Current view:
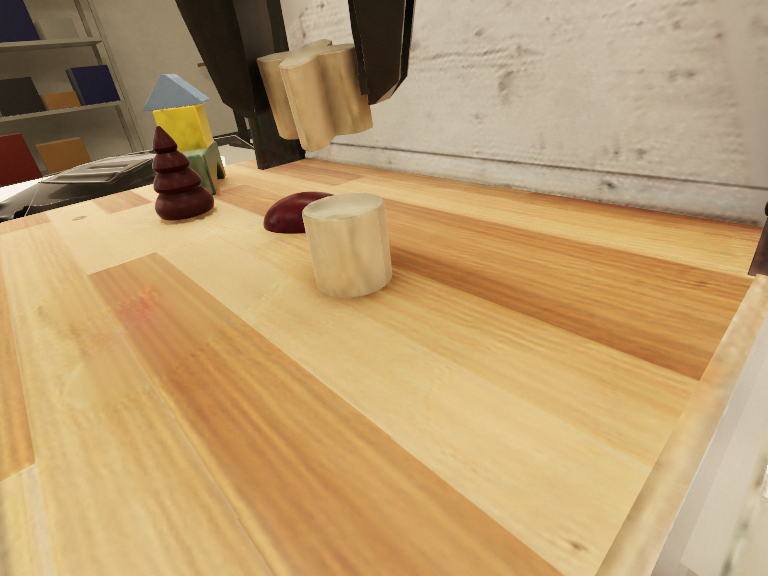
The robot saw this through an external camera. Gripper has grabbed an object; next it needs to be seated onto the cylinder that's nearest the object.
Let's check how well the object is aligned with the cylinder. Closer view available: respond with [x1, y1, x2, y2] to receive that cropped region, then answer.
[220, 10, 500, 290]
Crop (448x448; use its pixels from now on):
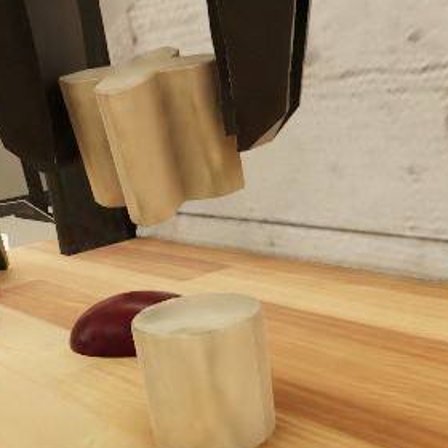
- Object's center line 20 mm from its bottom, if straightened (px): (151, 89)
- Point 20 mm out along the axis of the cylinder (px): (181, 216)
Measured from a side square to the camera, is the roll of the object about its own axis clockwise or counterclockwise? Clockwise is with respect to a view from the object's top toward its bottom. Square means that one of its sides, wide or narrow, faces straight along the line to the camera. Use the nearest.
Counterclockwise
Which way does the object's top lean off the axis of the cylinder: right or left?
Left
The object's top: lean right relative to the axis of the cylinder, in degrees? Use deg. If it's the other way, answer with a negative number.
-3.7
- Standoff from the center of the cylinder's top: 23.1 mm
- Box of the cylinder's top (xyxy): [130, 290, 262, 335]
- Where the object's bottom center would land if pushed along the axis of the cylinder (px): (186, 299)
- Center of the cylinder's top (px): (196, 311)
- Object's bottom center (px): (169, 194)
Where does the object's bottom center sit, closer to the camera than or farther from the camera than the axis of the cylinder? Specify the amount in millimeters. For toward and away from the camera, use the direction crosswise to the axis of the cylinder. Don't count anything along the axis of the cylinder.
Farther, 9.8 mm
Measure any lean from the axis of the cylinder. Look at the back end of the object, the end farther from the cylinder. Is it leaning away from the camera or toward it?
Toward it
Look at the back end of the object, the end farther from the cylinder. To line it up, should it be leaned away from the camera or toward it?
Away
